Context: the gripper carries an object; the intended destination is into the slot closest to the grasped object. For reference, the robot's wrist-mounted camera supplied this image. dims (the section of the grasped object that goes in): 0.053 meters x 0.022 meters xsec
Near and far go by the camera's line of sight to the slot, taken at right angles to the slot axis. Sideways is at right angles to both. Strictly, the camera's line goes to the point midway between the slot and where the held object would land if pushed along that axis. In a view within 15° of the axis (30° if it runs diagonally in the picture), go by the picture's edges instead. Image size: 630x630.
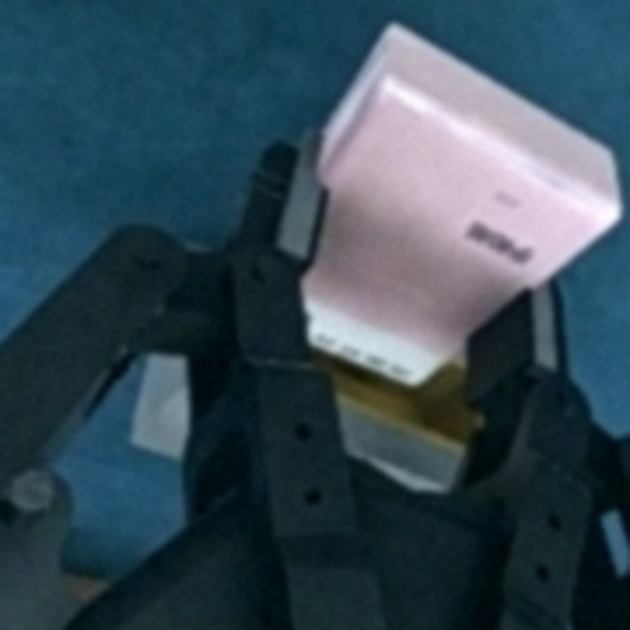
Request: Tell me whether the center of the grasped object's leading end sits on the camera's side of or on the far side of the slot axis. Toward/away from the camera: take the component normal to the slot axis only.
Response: camera's side
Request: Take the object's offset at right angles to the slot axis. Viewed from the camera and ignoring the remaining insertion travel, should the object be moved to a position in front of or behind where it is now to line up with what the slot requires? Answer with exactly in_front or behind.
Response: behind
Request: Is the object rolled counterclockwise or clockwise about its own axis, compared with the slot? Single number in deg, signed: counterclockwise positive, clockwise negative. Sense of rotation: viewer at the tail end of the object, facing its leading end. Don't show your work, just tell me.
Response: -2
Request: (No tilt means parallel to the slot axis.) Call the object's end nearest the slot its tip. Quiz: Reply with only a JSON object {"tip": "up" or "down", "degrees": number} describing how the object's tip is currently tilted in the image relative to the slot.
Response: {"tip": "down", "degrees": 6}
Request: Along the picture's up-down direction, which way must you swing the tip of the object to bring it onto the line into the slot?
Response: Upward
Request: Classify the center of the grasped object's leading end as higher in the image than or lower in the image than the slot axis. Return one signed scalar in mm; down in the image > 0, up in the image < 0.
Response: -22
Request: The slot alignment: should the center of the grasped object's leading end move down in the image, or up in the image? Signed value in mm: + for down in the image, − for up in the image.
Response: 22
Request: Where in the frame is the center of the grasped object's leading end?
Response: (332, 322)
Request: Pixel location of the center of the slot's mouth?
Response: (401, 377)
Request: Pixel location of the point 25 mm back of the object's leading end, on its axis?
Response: (380, 267)
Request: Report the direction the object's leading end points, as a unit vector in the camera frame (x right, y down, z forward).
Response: [-0.49, 0.52, 0.70]
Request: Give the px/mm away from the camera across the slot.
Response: 2.7
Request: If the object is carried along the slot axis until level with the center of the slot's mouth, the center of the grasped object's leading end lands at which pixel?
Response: (325, 328)
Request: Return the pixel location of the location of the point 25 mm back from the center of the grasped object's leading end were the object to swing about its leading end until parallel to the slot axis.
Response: (387, 275)
